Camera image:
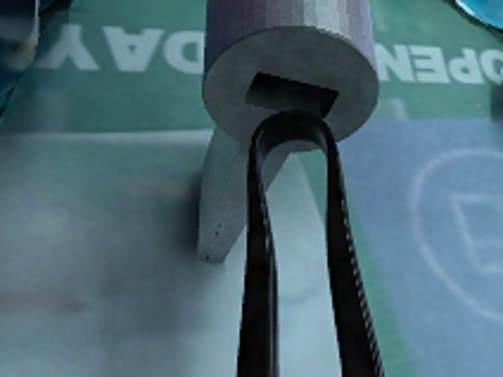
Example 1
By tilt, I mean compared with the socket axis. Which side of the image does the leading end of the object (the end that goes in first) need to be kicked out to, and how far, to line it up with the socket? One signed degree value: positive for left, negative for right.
-2°

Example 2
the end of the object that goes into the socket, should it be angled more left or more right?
right

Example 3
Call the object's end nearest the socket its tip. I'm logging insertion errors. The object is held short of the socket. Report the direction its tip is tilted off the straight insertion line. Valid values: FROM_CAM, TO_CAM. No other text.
TO_CAM

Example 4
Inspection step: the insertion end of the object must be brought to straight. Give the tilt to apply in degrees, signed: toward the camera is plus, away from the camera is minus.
-2°

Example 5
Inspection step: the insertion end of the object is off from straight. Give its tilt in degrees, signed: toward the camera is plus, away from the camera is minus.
2°

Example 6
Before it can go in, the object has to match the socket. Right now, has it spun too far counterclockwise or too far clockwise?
counterclockwise

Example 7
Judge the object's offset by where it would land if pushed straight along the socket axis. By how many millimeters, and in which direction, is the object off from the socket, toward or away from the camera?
4.0 mm toward the camera

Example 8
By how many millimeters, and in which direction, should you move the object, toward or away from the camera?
4.0 mm away from the camera

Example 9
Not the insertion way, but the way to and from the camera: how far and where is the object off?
4.0 mm too close to the camera
